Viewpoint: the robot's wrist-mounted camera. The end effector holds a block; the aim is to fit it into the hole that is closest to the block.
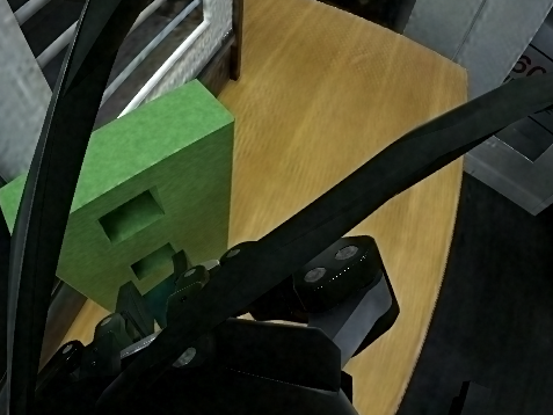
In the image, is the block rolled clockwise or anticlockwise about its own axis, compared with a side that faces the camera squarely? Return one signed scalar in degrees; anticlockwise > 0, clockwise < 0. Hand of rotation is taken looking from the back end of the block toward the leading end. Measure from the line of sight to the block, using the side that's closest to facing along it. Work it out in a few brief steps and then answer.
Across its leading end, its midline runs from (151, 297) to (188, 270)
Square to the camera, that would run from (149, 297) to (189, 271)
So it's rolled about 15° anticlockwise
=> 15
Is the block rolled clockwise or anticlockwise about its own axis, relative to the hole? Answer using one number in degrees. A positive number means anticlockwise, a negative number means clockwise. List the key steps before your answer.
Across its leading end, its midline runs from (151, 297) to (188, 270)
Matched to the hole, that would run from (149, 296) to (189, 271)
So it's rolled about 17° anticlockwise
=> 17
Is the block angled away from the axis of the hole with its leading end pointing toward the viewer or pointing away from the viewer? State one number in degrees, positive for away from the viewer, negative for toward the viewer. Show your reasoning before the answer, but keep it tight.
If it were straight, the block would be seen about 74° from end-on
It's seen about 74° from end-on
Its back end leans 74 - 74 = 0°
=> 0
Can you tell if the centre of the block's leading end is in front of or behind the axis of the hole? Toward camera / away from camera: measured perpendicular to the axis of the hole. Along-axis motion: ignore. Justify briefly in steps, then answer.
Leading end at (169, 284), hole at (155, 261)
Gap along the axis ≈ 18.4 mm
Pushed straight in, it lands at (152, 256)
Its miss has a component of 5.6 px toward the viewer
Scale that way ≈ 0.65 px/mm
Offset = 5.6 / 0.65 = 8.6 mm
=> In front
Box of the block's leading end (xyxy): [140, 267, 195, 298]
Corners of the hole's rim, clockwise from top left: (128, 266), (173, 239), (178, 256), (139, 280)
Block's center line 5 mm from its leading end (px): (174, 292)
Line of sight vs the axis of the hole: 69 degrees
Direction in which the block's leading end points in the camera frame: [-0.53, -0.76, 0.37]
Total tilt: 1 degree
